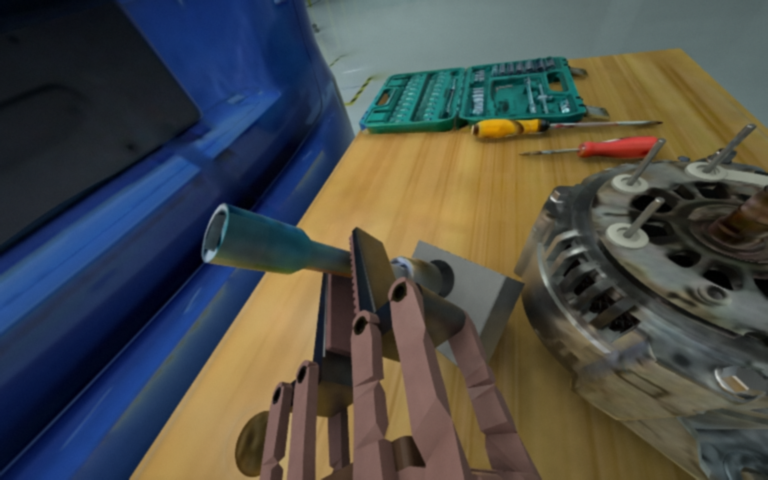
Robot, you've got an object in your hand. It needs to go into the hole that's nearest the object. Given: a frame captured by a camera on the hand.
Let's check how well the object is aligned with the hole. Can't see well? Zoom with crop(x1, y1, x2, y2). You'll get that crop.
crop(290, 150, 530, 390)
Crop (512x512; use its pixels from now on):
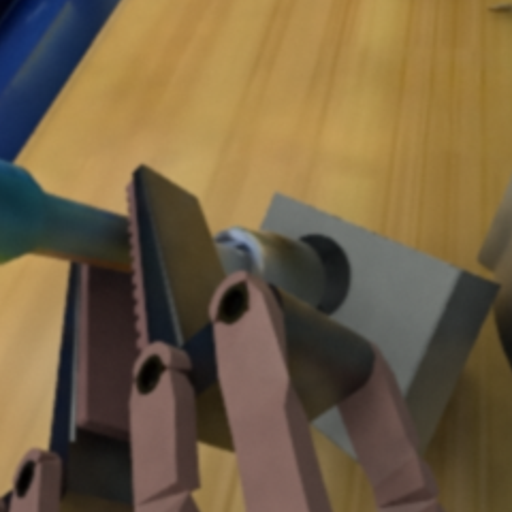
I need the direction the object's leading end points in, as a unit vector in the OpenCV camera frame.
[0.65, 0.23, 0.72]
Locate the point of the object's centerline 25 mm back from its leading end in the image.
(249, 272)
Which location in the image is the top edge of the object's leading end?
(297, 240)
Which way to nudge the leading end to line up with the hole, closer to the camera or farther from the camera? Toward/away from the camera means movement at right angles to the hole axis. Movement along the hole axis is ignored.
Closer
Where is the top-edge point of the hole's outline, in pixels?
(320, 234)
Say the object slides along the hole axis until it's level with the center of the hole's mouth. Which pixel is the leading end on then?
(294, 281)
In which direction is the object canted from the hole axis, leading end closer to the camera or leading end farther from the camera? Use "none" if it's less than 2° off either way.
Farther
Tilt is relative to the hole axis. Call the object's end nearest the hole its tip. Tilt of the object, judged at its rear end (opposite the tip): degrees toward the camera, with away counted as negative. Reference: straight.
4°
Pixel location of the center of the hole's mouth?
(311, 276)
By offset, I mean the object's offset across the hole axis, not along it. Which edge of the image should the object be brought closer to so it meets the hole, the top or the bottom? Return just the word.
top
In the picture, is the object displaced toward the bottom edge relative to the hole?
Yes
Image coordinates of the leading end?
(289, 280)
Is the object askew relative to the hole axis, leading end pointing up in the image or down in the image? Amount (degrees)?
1° up
